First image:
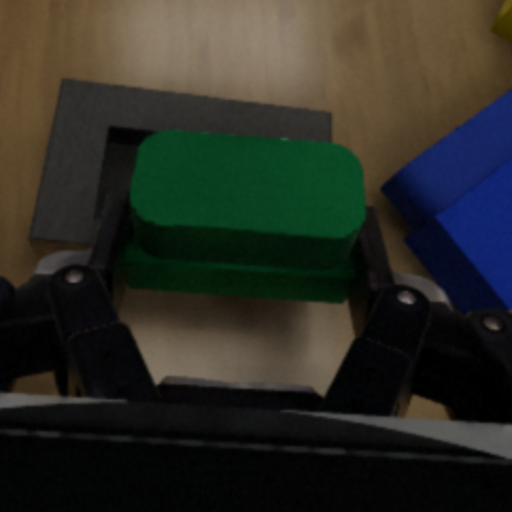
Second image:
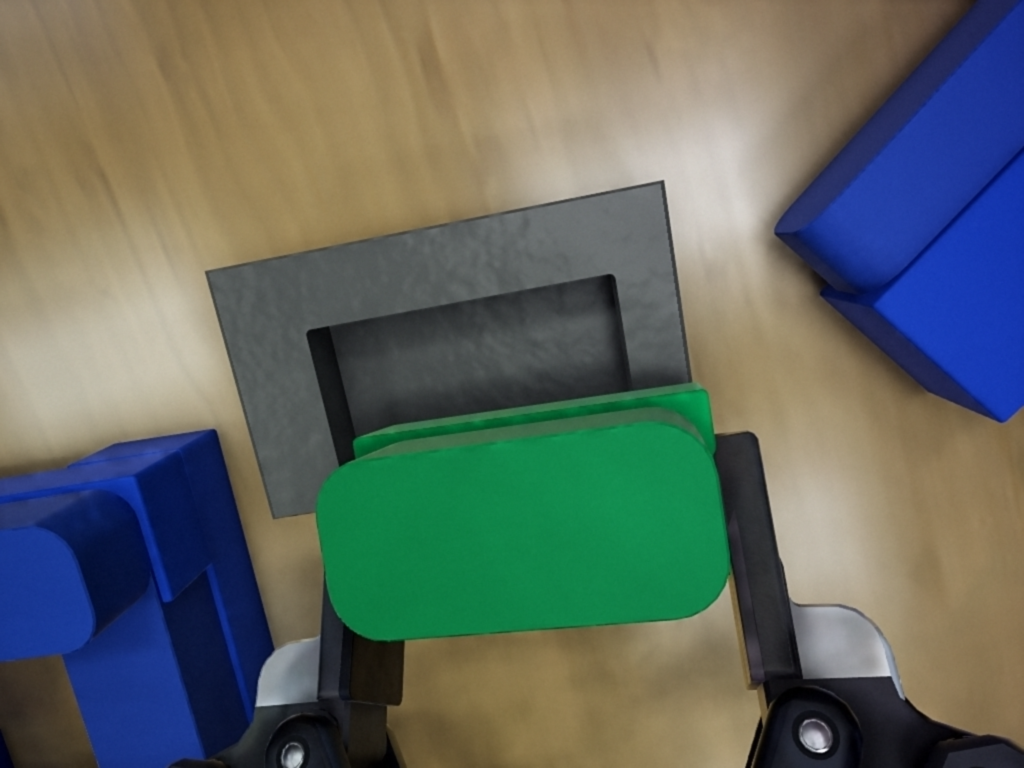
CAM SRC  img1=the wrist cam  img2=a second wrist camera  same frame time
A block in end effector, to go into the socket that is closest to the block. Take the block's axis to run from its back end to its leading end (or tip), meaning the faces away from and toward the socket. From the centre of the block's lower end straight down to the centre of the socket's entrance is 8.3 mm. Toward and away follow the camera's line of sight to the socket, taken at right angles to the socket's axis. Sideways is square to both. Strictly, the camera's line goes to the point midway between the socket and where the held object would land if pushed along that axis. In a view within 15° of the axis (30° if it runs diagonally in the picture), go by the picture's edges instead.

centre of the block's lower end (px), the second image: (549, 481)
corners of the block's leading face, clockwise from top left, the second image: (389, 425), (699, 381), (723, 542), (413, 572)
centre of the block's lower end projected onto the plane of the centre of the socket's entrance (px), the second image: (550, 467)
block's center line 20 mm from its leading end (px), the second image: (532, 505)
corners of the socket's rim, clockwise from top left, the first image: (108, 125), (298, 148), (296, 242), (92, 221)
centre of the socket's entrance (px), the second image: (471, 380)
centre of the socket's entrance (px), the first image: (200, 183)
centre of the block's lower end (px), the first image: (239, 245)
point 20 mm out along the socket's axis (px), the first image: (208, 160)
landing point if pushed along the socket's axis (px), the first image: (234, 252)
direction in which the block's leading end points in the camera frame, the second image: [0.20, -0.07, 0.98]
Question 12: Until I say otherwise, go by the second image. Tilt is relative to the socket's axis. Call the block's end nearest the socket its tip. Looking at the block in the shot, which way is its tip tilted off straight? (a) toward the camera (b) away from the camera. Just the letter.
b
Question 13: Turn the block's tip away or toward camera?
toward
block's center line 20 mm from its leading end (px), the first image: (244, 215)
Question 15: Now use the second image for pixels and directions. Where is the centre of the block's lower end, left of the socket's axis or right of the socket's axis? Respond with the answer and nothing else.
right
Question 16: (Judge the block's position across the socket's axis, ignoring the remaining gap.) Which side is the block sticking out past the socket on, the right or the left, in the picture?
right
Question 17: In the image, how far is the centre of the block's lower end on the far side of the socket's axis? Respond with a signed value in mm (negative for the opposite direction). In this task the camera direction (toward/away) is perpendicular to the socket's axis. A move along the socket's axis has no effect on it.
14
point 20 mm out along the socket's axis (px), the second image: (457, 403)
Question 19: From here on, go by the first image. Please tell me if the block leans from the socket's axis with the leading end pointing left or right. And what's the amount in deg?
right, 9°
